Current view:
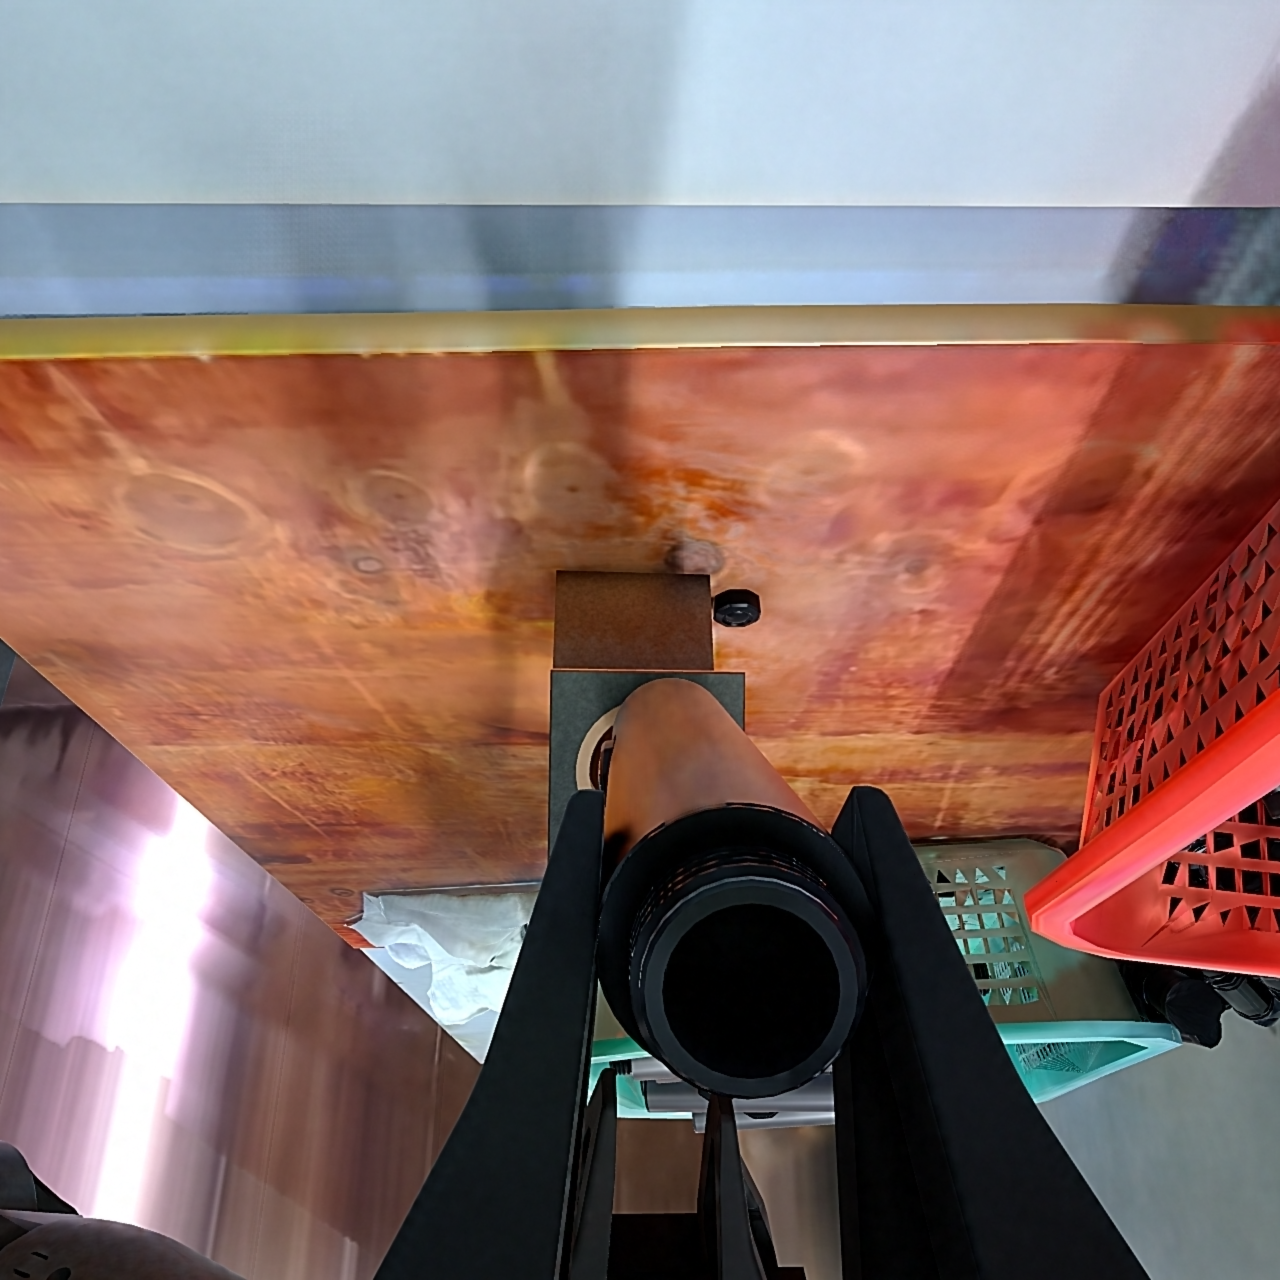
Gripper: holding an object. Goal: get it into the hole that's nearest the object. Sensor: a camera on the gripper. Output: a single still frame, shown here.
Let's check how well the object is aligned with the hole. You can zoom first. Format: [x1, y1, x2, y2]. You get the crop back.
[520, 580, 820, 880]
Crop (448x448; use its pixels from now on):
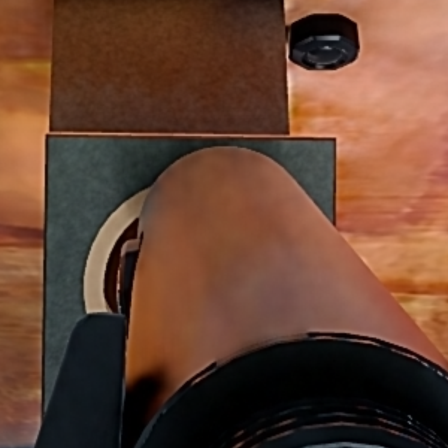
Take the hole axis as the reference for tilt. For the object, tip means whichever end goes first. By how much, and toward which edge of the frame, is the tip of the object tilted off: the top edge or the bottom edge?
4° toward the top edge
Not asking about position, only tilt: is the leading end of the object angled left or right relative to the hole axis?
right
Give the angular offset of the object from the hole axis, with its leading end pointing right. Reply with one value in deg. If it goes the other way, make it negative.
3
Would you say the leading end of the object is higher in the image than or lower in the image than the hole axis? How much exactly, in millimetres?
8.9 mm higher
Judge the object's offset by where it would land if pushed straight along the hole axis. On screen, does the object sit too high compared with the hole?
Yes
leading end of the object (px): [225, 232]
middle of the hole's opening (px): [191, 286]
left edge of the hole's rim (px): [103, 287]
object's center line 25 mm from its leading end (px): [233, 258]
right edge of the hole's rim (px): [279, 285]
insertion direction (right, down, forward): [-0.07, 0.02, 1.00]
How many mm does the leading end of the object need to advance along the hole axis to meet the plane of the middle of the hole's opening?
Unclear when looking along the axis: probably 0 to 14 mm. A look from the side would help.
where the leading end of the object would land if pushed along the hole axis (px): [218, 228]
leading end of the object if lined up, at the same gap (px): [197, 293]
